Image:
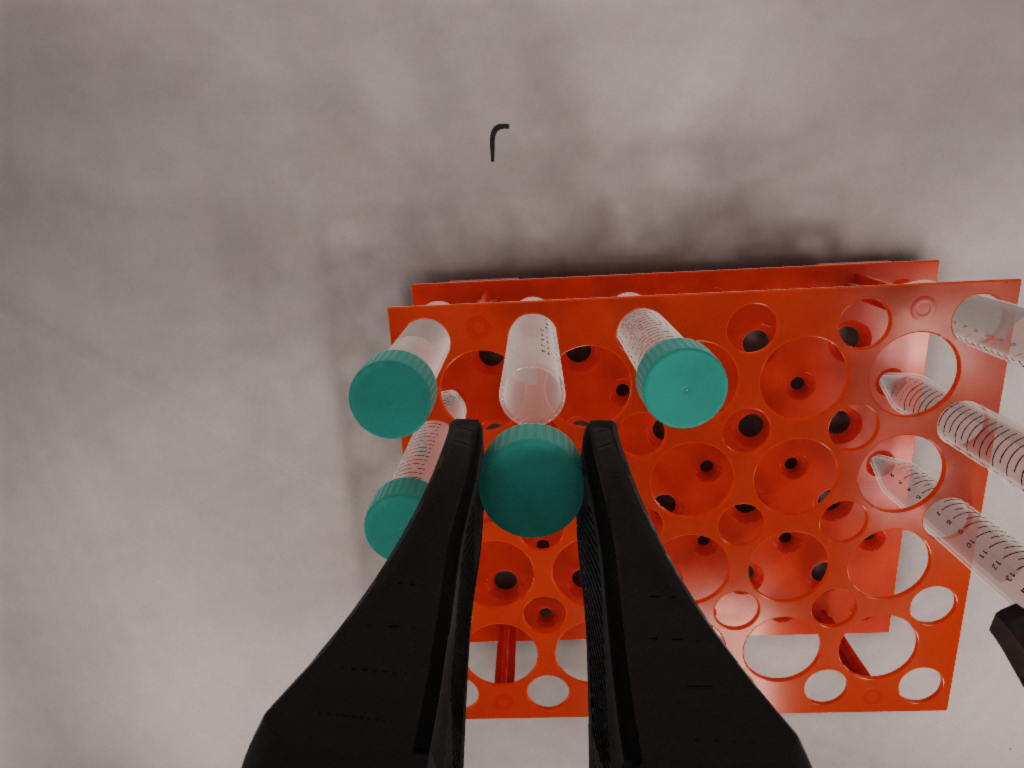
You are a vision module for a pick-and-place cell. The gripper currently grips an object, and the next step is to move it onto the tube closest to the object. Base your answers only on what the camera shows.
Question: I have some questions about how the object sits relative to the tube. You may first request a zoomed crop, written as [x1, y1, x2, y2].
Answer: [450, 310, 710, 570]
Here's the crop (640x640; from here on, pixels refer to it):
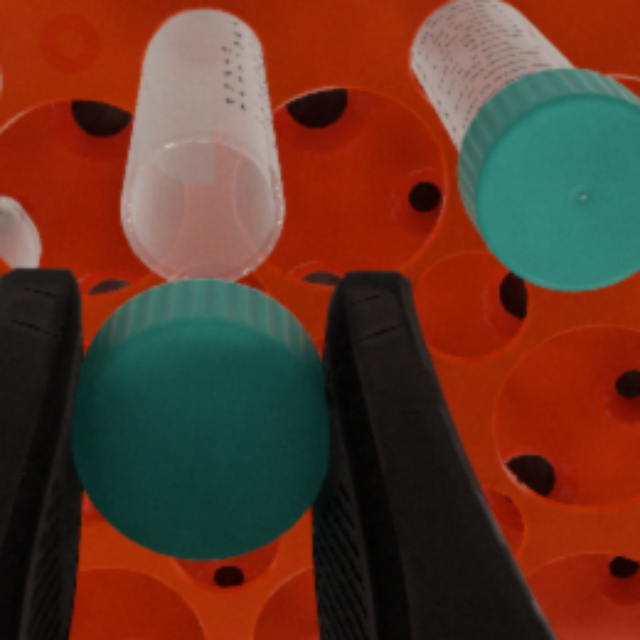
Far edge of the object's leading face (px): (201, 511)
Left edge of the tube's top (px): (119, 209)
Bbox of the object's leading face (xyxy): [77, 276, 327, 511]
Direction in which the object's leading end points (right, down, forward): [0.04, -0.24, 0.97]
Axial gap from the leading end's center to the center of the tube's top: 29.2 mm
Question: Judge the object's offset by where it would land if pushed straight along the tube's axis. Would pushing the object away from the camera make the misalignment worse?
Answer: Yes
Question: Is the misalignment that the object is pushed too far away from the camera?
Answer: Yes
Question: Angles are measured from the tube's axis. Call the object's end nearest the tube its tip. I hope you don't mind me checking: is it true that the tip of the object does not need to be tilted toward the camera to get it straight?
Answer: No
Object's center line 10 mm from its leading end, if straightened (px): (201, 448)
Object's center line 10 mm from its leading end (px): (201, 441)
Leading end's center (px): (202, 396)
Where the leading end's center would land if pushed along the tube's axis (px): (202, 276)
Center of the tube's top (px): (202, 210)
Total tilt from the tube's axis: 3.4 degrees
